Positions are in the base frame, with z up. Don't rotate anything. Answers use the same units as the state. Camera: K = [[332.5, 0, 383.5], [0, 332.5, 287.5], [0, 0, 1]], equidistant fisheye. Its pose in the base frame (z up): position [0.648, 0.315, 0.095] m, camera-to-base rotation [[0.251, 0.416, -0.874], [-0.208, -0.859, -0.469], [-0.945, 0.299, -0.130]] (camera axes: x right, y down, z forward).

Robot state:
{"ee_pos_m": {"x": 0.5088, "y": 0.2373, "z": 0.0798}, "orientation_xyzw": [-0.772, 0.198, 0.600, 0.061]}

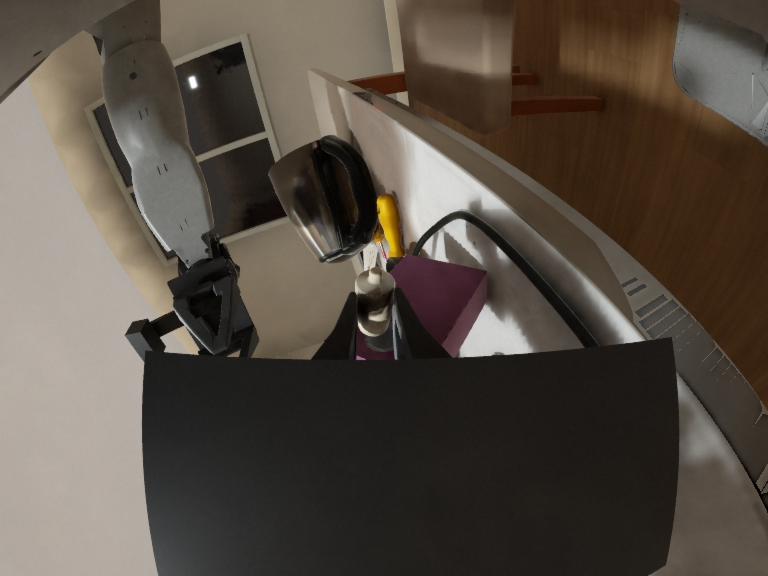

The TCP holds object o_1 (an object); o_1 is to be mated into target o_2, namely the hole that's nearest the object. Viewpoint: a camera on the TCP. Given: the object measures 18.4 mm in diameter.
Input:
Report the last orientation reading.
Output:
[-0.772, 0.198, 0.600, 0.061]
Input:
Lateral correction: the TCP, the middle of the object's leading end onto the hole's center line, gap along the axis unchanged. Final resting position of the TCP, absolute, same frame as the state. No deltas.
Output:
{"x": 0.5100, "y": 0.2371, "z": 0.0747}
